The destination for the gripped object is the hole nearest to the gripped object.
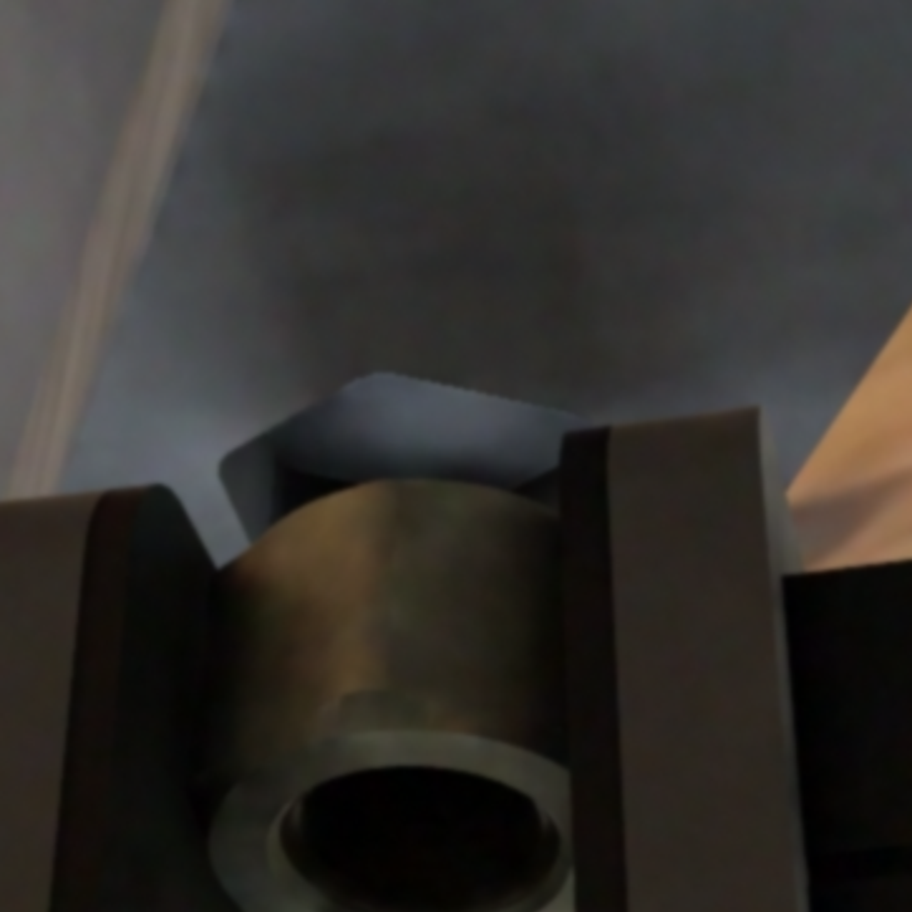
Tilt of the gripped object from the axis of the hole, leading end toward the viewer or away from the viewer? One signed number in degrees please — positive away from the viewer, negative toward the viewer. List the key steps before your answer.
If it were straight, the gripped object would be seen about 55° from end-on
It's seen about 51° from end-on
Its rear end leans 55 - 51 = 4° toward the viewer, so its leading end points away from the viewer
Final answer: 4
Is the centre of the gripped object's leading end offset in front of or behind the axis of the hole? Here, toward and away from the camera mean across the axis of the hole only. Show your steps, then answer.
Leading end at (432, 610), hole at (425, 507)
Gap along the axis ≈ 11.0 mm
Pushed straight in, it lands at (441, 379)
Its miss has a component of 127.6 px toward the viewer
Scale that way ≈ 15.23 px/mm
Offset = 127.6 / 15.23 = 8.4 mm
Final answer: in front
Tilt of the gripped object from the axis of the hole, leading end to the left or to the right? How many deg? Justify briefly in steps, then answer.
Leading end at (432, 610)
10 mm back along its center line: (420, 832)
If it were straight, that would be at (422, 844)
The difference has a component of 2.9 px to the left
At about 28.58 px/mm, that's 2.9 / 28.58 = 0.1 mm
Its rear end leans asin(0.1 / 10) = 1° that way, so its leading end points to the right
Final answer: right, 1°
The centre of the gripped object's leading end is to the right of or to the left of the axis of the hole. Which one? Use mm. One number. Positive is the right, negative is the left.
0.4
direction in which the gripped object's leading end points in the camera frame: [0.03, -0.76, 0.64]
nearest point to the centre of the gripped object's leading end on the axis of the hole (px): (416, 731)
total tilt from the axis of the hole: 5°
